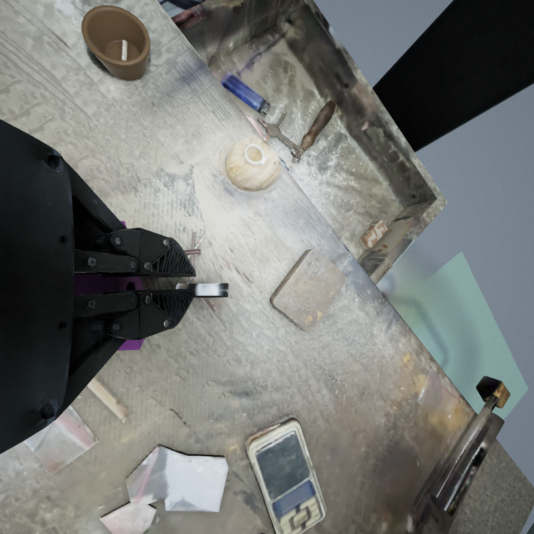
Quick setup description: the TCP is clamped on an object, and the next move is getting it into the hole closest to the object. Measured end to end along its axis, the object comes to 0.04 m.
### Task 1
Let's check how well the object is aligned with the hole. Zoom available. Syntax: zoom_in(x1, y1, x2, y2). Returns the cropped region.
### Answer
zoom_in(80, 220, 230, 370)
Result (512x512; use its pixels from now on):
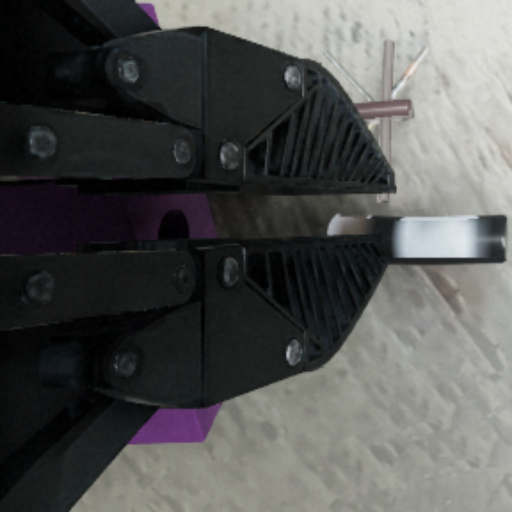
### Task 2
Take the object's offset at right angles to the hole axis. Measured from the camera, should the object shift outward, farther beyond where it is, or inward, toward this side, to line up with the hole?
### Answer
Inward
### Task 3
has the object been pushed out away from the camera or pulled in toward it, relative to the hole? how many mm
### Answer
pushed out away from the camera, 6.0 mm
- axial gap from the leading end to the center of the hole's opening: 32.3 mm
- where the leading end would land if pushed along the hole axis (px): (186, 239)
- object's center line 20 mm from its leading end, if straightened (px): (420, 237)
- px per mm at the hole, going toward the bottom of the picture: 4.6
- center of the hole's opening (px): (174, 239)
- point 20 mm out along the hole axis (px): (268, 238)
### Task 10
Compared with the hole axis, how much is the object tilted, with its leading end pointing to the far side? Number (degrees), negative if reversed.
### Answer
+3.2
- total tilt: 3.2°
